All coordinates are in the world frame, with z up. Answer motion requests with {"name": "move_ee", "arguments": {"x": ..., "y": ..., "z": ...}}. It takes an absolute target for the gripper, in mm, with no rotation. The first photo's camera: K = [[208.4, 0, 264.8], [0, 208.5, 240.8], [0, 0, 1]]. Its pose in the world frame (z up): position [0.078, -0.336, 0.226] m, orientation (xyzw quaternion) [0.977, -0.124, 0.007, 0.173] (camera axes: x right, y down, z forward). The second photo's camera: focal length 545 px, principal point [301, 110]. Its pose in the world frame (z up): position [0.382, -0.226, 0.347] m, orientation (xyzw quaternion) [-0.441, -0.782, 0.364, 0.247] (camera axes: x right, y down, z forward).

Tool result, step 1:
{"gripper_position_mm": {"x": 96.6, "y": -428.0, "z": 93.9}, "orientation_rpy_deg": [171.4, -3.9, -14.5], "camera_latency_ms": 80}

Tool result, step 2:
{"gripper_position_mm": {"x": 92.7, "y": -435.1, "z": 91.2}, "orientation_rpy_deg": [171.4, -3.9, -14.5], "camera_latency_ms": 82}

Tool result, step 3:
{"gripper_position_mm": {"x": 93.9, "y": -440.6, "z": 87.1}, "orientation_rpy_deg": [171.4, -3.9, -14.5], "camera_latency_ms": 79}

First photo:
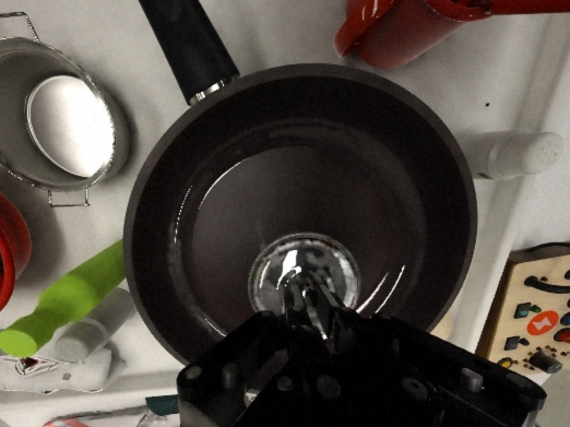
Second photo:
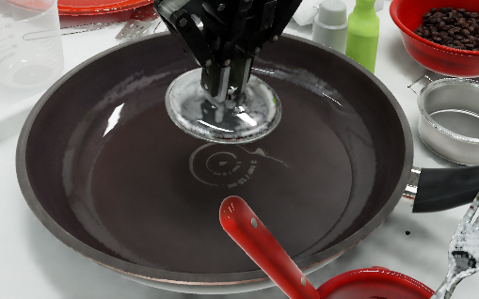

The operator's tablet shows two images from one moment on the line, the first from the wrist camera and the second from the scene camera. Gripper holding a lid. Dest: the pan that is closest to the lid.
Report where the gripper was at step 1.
{"x": 96.6, "y": -428.0, "z": 93.9}
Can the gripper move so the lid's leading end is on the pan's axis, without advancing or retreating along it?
{"name": "move_ee", "arguments": {"x": 97.7, "y": -438.1, "z": 87.1}}
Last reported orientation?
[171.4, -3.9, -14.5]
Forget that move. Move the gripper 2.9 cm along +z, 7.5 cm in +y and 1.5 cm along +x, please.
{"name": "move_ee", "arguments": {"x": 108.9, "y": -365.6, "z": 116.1}}
